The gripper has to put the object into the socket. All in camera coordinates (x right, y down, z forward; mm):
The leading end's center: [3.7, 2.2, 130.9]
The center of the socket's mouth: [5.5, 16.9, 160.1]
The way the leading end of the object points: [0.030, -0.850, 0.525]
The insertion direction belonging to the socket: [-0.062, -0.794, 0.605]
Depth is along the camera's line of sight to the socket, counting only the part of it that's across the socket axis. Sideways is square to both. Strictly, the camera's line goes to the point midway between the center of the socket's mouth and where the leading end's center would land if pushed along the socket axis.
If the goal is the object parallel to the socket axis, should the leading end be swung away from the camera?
yes
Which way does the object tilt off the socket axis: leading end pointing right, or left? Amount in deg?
right, 6°
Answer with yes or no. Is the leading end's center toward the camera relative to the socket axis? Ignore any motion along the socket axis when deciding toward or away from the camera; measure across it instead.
yes
